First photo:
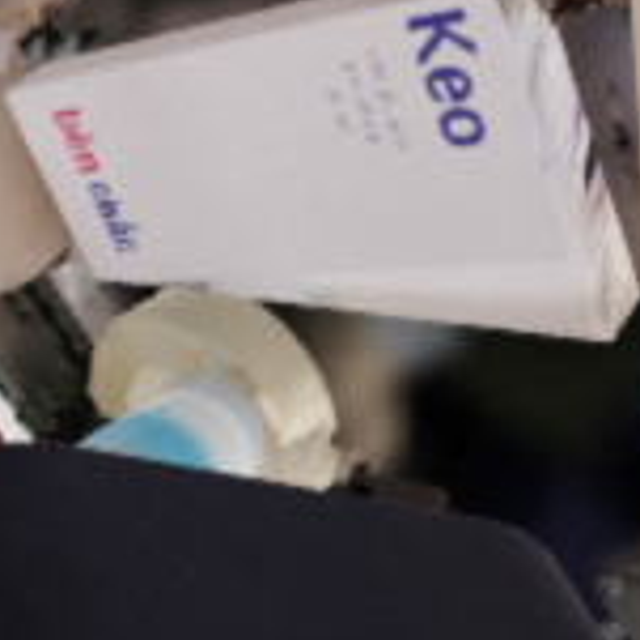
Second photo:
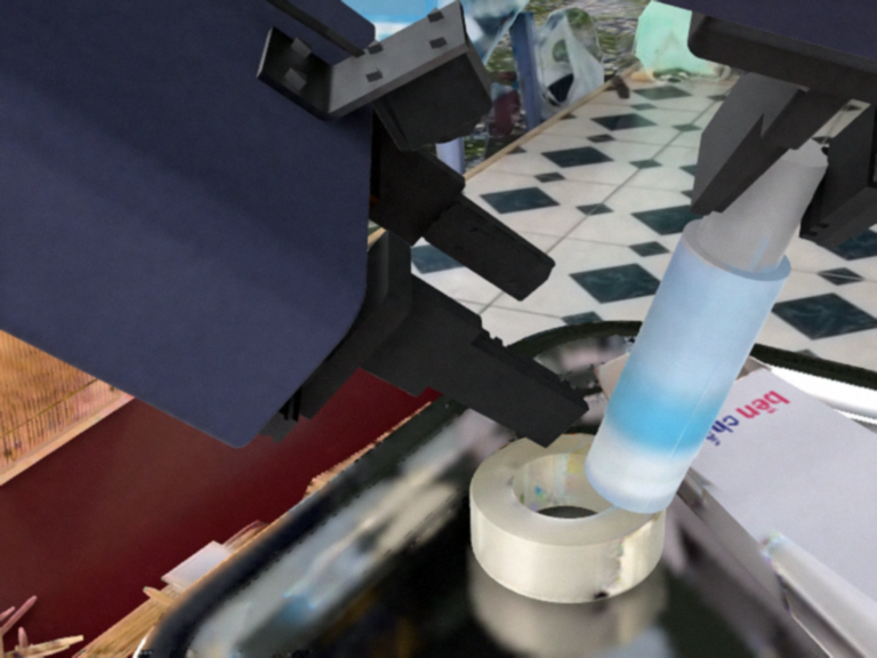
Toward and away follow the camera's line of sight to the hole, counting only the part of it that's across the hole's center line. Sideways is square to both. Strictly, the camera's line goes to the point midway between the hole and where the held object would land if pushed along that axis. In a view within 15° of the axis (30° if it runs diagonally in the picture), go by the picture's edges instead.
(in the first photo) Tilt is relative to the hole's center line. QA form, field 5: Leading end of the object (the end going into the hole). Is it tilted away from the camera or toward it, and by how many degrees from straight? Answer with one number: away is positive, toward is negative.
18.2°

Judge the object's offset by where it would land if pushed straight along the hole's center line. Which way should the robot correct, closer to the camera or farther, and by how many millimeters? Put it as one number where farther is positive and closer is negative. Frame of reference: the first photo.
+17.2 mm
